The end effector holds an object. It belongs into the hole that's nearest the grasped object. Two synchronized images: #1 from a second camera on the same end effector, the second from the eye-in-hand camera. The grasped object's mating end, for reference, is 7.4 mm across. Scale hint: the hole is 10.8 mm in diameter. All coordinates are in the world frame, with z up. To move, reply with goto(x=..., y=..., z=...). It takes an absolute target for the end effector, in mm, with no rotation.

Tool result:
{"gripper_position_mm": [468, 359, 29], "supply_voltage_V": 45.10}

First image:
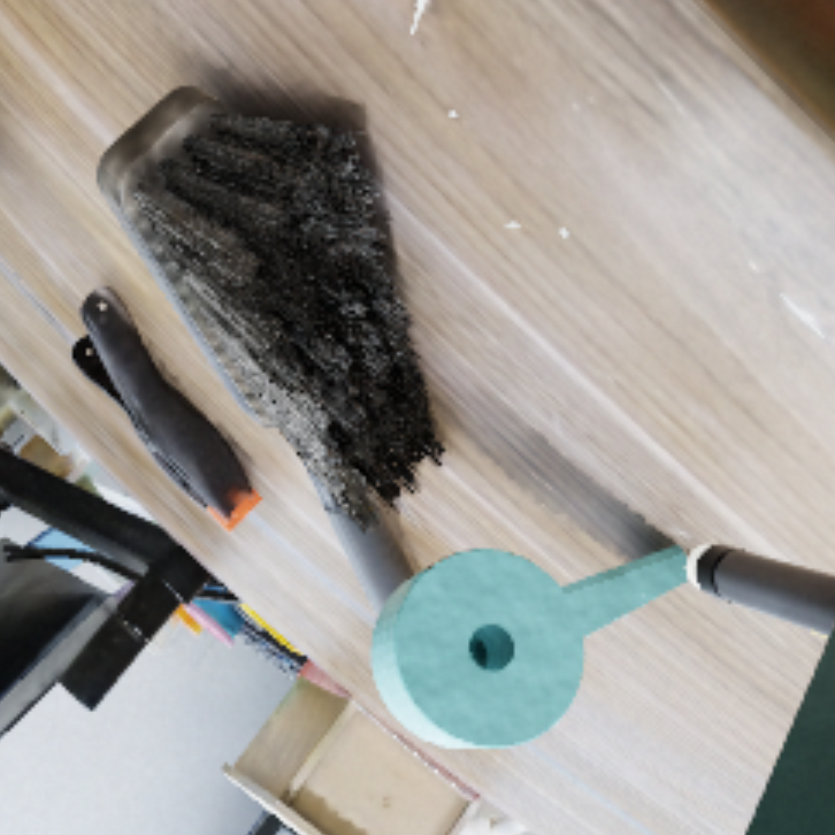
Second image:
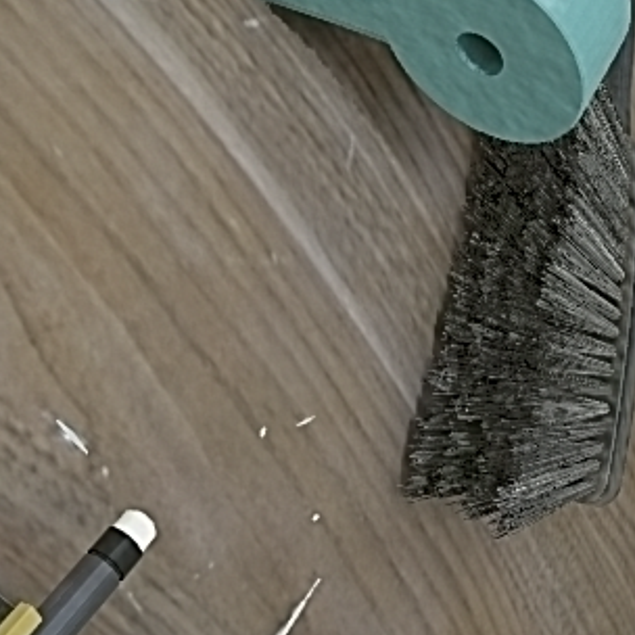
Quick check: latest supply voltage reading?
45.10 V
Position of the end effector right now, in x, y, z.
[468, 359, 29]
